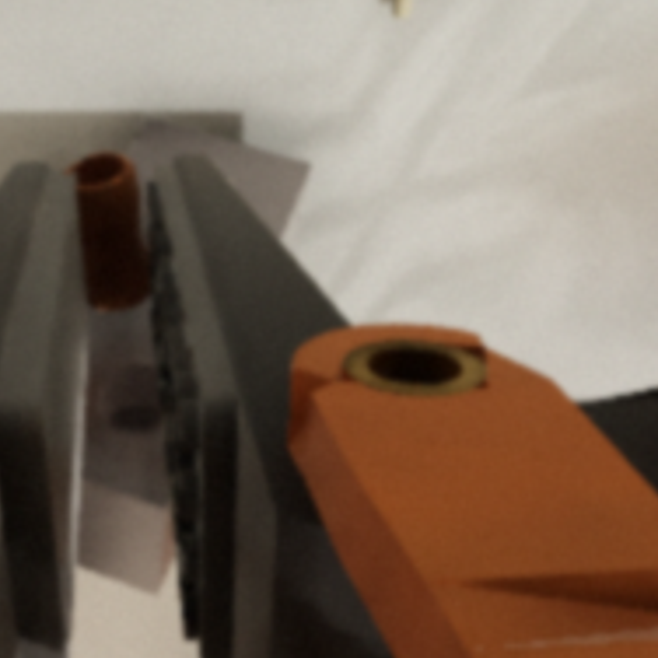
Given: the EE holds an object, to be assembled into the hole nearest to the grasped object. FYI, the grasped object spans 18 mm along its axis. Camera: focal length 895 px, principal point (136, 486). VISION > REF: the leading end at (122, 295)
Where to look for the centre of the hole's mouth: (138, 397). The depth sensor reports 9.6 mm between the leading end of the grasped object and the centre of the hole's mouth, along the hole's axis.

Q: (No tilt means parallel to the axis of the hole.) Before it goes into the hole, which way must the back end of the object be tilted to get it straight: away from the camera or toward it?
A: The back end must be tilted 13° toward the camera.
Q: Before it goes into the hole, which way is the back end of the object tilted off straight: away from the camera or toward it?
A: The back end is tilted 13° away from the camera.
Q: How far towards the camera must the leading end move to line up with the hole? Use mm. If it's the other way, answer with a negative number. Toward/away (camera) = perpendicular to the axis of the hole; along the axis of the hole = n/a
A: 9.1
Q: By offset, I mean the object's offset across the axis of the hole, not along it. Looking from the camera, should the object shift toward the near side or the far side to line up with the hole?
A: Near side
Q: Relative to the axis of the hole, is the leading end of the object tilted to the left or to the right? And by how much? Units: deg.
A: 8 degrees right
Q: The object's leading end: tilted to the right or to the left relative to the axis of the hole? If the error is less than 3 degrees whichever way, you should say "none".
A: Right
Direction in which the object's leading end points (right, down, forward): [0.14, 0.63, 0.76]
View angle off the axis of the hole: 32 degrees
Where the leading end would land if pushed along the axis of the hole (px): (122, 340)
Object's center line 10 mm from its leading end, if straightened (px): (121, 240)
